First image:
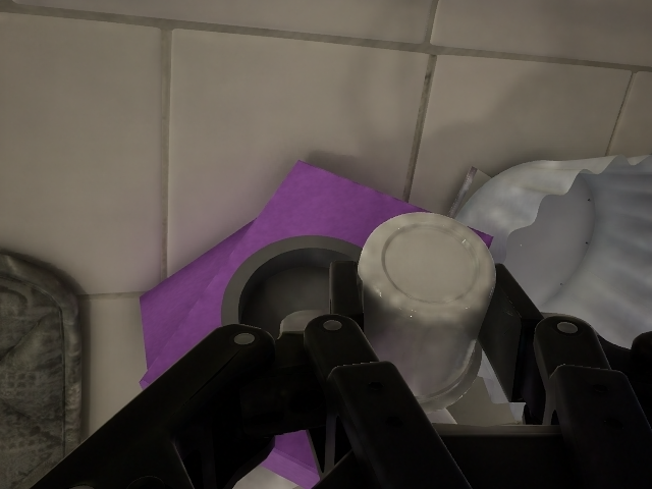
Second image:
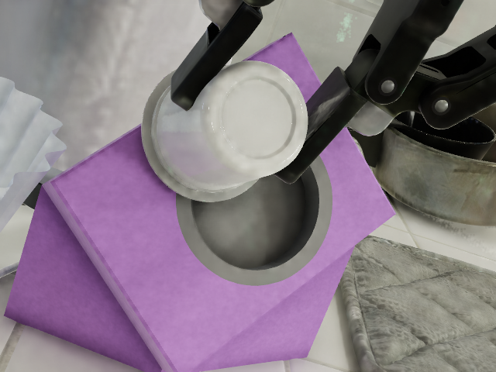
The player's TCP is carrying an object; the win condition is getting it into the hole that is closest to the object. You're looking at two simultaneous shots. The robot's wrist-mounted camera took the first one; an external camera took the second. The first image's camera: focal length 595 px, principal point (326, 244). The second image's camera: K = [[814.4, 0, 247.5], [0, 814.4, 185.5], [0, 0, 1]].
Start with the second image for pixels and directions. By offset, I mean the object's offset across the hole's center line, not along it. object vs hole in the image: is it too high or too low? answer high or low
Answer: high
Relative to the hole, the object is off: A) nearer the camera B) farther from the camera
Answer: A
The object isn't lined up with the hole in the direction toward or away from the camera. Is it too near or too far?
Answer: Too near
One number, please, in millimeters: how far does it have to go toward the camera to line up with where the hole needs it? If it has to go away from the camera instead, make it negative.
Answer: -14 mm
